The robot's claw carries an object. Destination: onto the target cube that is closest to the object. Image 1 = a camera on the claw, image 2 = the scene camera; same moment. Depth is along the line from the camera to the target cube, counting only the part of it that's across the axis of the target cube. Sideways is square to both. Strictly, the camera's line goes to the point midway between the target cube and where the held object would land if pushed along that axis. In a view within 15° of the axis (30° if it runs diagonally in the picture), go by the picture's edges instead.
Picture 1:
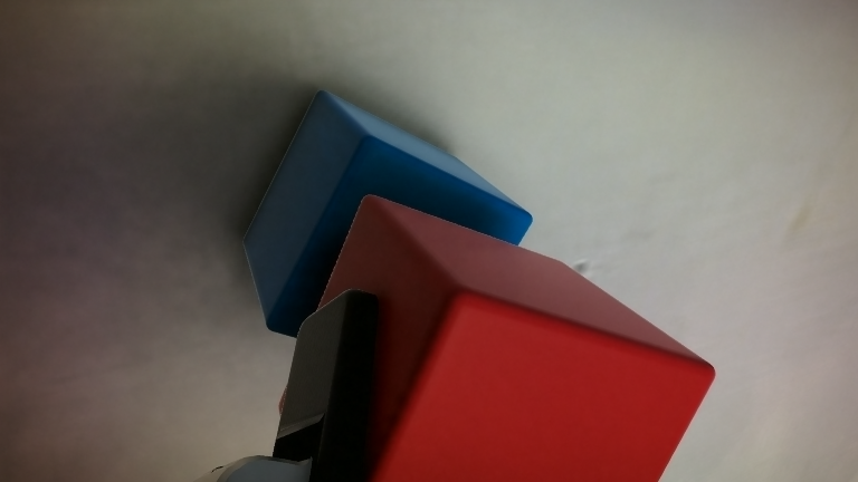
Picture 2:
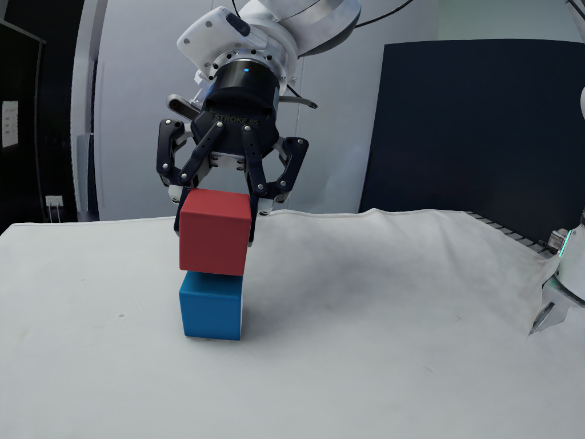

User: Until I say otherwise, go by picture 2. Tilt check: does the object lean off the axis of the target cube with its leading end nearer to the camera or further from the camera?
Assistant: further
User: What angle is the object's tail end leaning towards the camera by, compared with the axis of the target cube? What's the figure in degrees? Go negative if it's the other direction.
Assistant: 5
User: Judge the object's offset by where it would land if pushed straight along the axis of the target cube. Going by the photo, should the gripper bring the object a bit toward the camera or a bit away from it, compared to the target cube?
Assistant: A bit toward the camera, 5.4 mm.
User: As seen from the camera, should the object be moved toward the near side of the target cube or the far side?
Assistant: near
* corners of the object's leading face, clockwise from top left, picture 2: (188, 238), (242, 244), (243, 277), (179, 270)
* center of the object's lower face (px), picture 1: (425, 330)
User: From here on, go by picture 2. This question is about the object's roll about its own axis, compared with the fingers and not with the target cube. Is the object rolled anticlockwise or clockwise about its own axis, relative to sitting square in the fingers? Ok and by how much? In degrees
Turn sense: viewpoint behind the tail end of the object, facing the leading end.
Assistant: anticlockwise, 5°
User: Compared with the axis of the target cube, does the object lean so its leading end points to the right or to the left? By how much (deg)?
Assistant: left, 4°
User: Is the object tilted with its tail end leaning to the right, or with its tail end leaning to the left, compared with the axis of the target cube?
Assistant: right
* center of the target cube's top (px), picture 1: (407, 272)
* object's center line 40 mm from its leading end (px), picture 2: (217, 212)
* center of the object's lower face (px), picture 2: (213, 256)
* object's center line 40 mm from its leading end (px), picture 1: (504, 441)
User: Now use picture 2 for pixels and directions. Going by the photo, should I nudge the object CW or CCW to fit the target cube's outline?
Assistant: Nudge it 5° CW.
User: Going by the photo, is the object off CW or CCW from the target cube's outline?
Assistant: It's off 5° CCW.
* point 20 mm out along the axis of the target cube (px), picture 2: (213, 256)
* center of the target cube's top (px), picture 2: (213, 277)
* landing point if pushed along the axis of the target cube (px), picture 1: (399, 292)
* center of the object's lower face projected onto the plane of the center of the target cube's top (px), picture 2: (213, 274)
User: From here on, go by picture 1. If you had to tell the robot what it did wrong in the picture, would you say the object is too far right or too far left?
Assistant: I'd say it's too far left.
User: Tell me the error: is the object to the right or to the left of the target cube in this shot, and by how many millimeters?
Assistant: To the left, 4.3 millimeters
